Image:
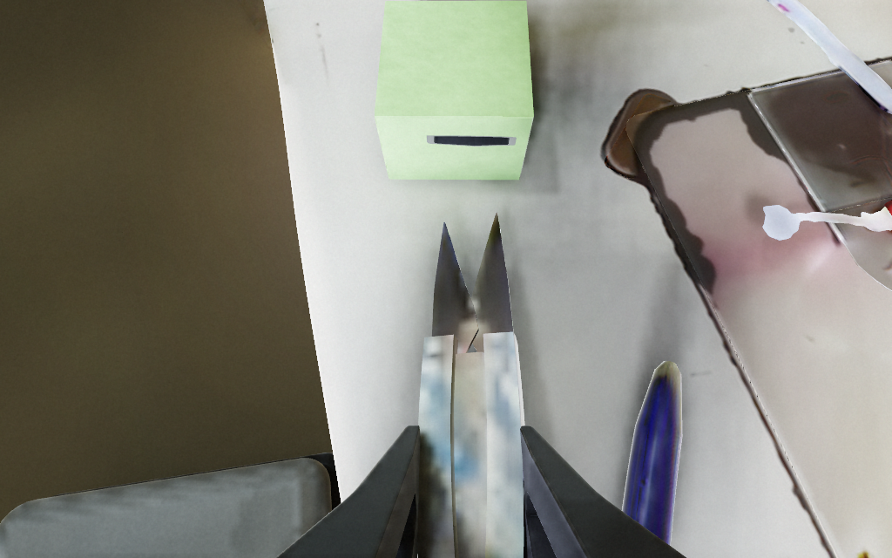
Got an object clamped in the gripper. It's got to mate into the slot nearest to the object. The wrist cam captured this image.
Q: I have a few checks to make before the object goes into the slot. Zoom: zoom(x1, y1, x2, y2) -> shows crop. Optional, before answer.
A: zoom(280, 30, 740, 490)
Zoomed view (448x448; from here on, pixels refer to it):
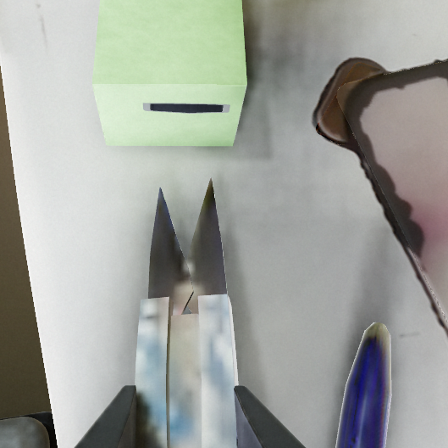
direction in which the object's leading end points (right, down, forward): [0.01, -0.86, 0.51]
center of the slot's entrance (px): (186, 108)
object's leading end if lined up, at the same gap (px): (186, 174)
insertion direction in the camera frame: [0.02, -0.93, 0.37]
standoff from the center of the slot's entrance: 24.5 mm
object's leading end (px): (185, 182)

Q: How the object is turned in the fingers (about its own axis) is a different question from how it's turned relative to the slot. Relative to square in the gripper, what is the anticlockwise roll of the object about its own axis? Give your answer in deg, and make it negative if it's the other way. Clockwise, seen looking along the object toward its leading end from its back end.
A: 13
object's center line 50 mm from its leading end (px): (188, 334)

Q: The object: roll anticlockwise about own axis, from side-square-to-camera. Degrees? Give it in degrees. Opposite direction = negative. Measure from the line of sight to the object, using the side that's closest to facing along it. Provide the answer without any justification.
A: 11

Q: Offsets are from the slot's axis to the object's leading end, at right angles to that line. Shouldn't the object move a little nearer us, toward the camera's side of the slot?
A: Yes

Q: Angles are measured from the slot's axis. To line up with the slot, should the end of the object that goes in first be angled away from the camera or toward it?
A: toward

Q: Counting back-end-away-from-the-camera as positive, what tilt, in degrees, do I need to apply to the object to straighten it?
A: 9 degrees
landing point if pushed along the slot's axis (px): (185, 118)
